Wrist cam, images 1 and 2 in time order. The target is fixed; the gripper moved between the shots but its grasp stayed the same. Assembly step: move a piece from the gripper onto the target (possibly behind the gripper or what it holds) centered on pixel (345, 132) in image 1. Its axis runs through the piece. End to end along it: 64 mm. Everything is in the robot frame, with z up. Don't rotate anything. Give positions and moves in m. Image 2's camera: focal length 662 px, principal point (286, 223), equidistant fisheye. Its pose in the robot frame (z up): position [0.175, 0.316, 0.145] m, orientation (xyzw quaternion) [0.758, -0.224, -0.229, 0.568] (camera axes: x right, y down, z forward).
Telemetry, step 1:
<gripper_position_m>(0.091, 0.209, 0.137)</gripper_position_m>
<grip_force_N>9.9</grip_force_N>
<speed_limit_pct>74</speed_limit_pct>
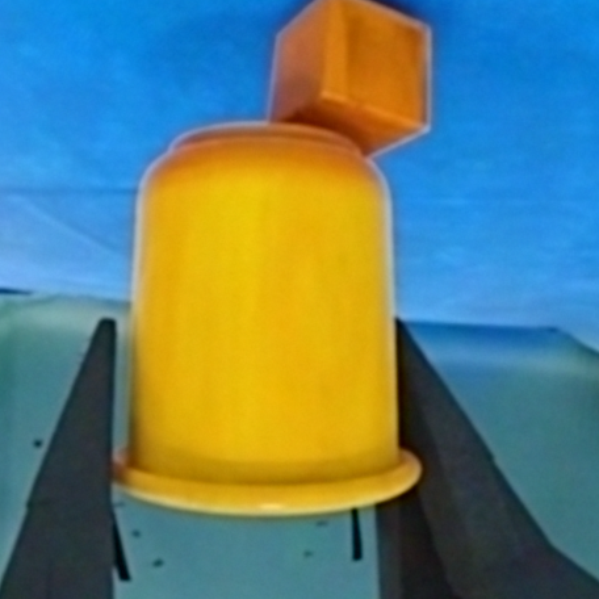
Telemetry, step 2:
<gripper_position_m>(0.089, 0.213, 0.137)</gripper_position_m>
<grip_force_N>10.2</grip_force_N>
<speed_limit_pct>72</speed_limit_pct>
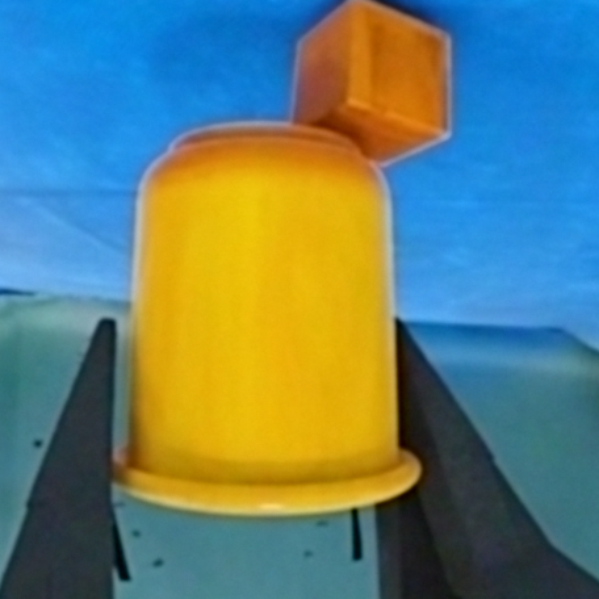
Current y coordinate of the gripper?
0.213 m

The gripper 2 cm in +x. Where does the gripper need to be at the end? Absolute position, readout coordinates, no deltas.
(0.109, 0.213, 0.137)

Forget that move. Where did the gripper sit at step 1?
(0.091, 0.209, 0.137)
